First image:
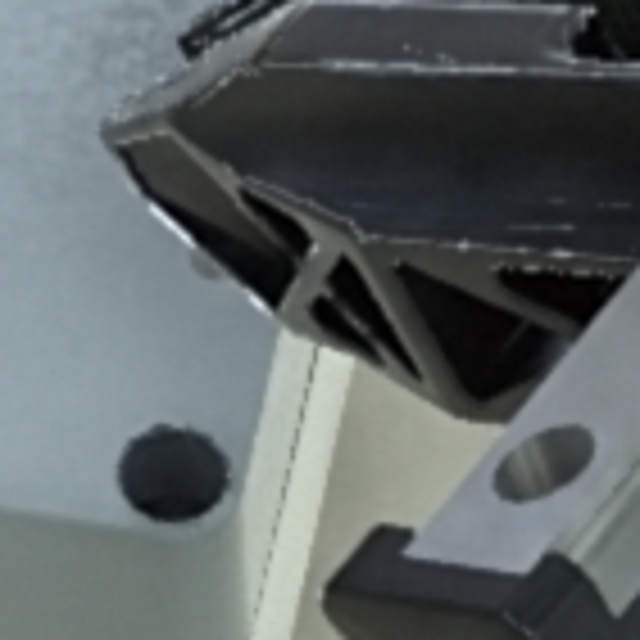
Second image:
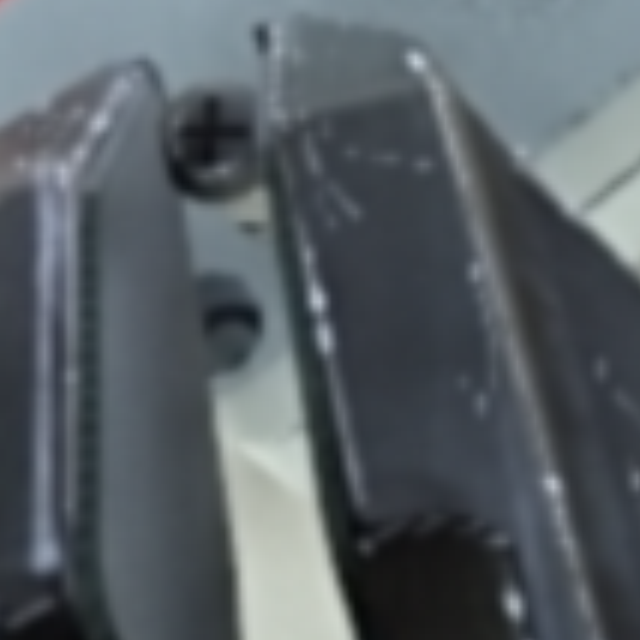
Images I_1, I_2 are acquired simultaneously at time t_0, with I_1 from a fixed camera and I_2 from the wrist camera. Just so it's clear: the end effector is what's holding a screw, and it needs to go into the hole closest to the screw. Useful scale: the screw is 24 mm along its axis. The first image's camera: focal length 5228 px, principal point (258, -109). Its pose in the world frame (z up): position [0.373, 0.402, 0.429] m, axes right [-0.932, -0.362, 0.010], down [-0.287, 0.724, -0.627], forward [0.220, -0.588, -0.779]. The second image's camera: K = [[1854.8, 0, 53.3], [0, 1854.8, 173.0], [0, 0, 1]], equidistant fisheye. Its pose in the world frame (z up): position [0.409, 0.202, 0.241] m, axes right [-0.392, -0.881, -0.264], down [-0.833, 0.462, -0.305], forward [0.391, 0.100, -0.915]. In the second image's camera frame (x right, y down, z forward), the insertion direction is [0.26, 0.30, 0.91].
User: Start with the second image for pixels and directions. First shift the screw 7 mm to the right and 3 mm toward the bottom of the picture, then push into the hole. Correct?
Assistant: Not yet. That move goes the wrong way. Tilt the screw's top 5.2 degrees toward the top of the picture, pivoting on its leading end. Shift the screw 7 mm to the left and 3 mm toward the bottom of the picture. Then guide it straight in.
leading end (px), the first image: (216, 262)
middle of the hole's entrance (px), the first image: (172, 472)
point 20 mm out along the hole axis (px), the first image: (172, 319)
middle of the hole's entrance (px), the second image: (210, 323)
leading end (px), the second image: (272, 216)
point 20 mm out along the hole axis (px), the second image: (155, 254)
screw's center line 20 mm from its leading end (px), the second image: (223, 149)
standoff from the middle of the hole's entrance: 16 mm
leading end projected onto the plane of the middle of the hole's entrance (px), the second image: (305, 276)
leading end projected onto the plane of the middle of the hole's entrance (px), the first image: (215, 387)
